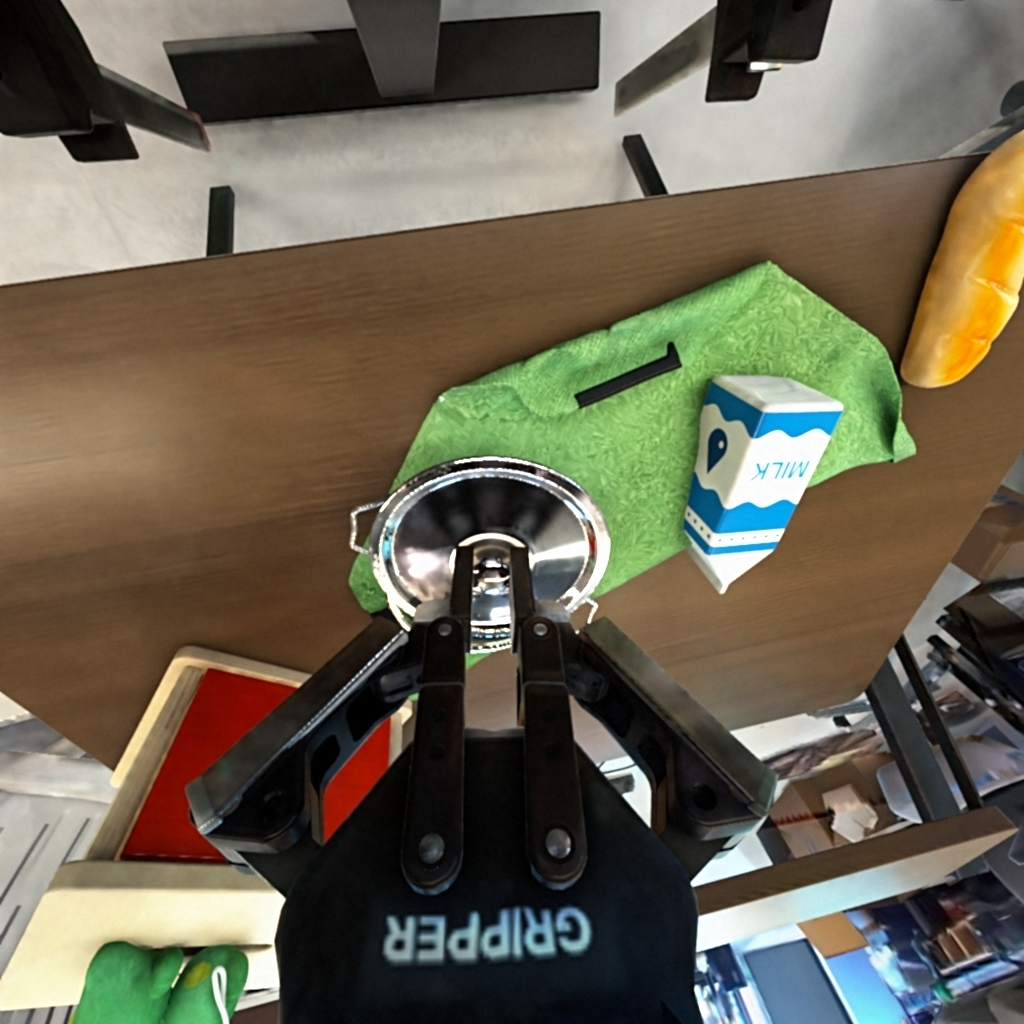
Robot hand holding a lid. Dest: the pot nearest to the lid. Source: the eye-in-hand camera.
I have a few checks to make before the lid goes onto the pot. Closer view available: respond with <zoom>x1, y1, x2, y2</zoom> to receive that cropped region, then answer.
<zoom>200, 210, 720, 730</zoom>
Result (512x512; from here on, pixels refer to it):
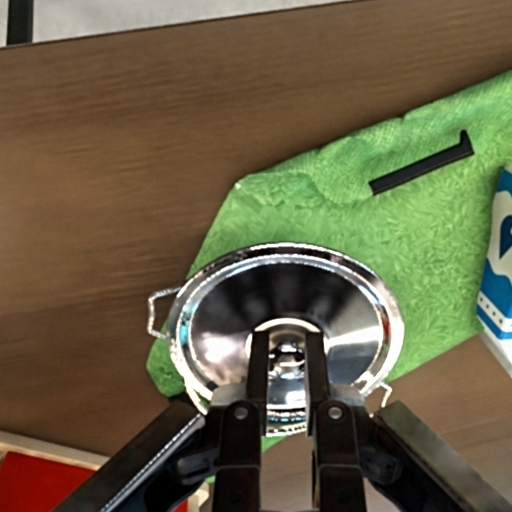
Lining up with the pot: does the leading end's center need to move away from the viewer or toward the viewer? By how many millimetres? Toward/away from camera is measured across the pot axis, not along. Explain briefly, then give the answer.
Leading end at (286, 342), pot at (285, 371)
Gap along the axis ≈ 12.9 mm
Pushed straight on, it lands at (282, 323)
Its miss has a component of 47.3 px toward the viewer
Scale that way ≈ 1.58 px/mm
Offset = 47.3 / 1.58 = 29.9 mm
Answer: 29.9 mm away
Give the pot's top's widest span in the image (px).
202
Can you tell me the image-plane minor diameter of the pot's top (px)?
144
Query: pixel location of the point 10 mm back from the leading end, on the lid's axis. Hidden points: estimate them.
(286, 358)
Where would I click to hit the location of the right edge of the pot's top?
(381, 351)
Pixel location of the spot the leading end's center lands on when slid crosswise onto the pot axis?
(288, 391)
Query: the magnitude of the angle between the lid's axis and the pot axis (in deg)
8
